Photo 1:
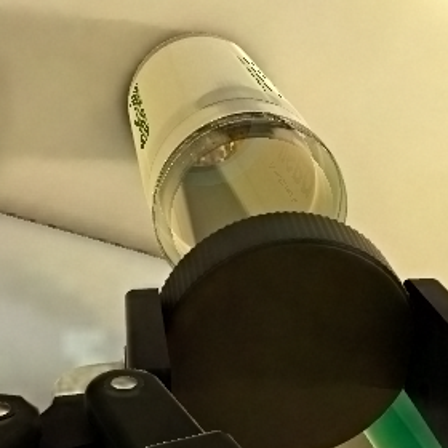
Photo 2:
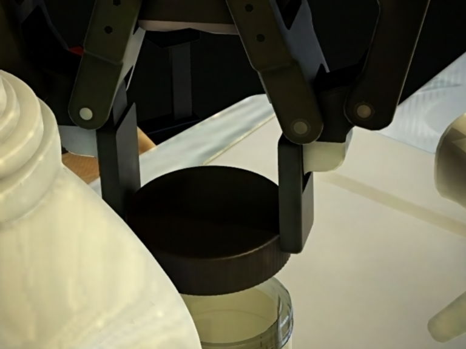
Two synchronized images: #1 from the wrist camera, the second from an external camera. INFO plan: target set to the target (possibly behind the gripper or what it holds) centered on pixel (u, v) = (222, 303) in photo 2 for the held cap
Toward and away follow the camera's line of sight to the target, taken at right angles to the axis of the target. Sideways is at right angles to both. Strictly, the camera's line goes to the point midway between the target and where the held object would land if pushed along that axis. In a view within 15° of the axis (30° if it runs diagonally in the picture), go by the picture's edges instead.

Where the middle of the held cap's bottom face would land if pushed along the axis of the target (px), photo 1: (247, 261)
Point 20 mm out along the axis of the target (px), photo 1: (270, 254)

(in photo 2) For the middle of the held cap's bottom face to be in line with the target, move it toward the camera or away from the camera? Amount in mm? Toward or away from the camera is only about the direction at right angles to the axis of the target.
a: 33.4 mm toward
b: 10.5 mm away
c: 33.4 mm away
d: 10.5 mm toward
b

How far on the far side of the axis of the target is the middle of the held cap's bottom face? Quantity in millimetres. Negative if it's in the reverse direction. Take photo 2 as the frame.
-10.5

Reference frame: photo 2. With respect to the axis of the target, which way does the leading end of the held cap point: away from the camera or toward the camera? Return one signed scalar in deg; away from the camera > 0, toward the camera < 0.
0
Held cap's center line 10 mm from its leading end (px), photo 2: (208, 218)
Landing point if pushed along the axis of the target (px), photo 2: (212, 323)

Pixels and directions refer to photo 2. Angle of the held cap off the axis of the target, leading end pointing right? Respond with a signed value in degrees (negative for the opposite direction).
1
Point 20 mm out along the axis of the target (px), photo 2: (220, 253)
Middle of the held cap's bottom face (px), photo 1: (275, 325)
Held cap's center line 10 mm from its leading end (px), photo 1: (285, 351)
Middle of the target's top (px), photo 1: (252, 218)
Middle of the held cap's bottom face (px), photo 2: (209, 244)
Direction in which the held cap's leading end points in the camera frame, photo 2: [0.03, 0.83, 0.55]
